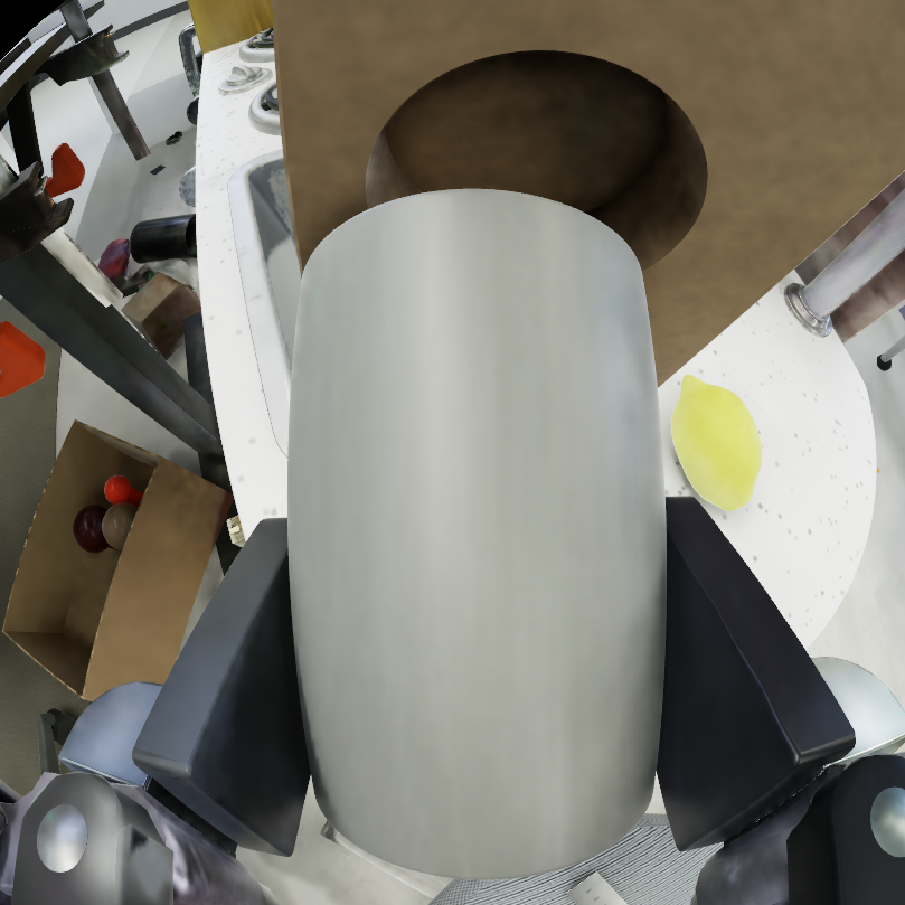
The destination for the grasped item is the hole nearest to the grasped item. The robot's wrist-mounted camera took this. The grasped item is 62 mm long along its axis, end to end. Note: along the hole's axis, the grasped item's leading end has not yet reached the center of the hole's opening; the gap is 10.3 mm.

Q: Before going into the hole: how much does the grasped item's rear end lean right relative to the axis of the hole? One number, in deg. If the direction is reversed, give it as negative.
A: 0
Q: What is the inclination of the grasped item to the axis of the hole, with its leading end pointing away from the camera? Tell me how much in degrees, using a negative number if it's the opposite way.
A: -11
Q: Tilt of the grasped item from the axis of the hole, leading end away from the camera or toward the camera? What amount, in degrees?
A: toward, 11°
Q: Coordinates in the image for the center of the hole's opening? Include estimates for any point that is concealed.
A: [539, 199]
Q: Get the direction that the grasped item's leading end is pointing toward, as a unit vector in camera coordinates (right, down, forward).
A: [-0.03, -1.00, 0.02]
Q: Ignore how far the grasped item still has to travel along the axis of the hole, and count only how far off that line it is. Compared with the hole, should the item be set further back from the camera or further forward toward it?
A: Further forward
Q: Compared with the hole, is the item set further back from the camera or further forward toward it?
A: Further back
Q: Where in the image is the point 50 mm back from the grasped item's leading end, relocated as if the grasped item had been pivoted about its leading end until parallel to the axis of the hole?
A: [476, 711]
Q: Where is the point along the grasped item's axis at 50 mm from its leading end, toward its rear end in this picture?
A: [480, 688]
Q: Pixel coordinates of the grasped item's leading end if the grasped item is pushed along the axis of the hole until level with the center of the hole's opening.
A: [470, 238]
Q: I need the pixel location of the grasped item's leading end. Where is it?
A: [471, 290]
